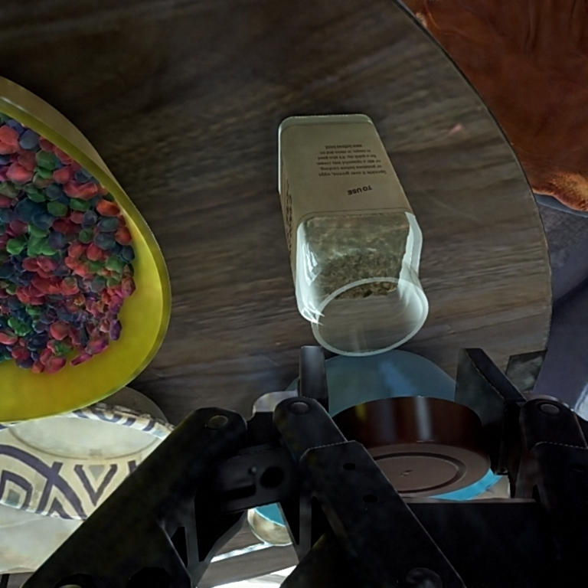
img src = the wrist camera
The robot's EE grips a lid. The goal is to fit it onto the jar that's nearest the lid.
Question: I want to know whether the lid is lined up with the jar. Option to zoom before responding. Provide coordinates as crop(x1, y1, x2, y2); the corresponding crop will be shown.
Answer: crop(260, 230, 560, 530)
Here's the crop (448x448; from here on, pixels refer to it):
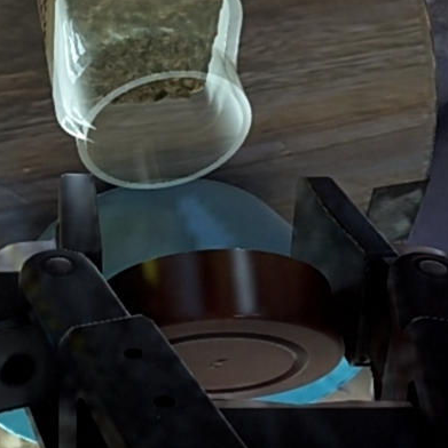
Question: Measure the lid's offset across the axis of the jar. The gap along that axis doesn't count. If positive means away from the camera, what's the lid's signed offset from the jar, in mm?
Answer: +6.1 mm
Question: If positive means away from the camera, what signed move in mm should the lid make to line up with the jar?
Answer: -6.1 mm
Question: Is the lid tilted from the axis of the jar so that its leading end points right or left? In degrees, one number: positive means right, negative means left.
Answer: +9
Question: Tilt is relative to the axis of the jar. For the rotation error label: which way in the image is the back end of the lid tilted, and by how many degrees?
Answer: Left, 9°
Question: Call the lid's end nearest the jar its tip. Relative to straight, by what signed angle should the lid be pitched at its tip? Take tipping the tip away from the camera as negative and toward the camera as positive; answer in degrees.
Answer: -4°
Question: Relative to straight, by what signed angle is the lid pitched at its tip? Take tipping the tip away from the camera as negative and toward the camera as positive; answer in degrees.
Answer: +4°
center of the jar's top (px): (164, 134)
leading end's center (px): (209, 301)
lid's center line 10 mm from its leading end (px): (216, 352)
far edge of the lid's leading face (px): (222, 342)
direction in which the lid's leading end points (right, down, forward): [0.01, -0.79, 0.62]
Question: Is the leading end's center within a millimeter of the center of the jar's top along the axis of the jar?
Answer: no
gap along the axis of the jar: 37.7 mm
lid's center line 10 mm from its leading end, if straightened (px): (223, 350)
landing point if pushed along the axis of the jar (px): (167, 151)
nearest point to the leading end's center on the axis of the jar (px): (207, 285)
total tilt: 9°
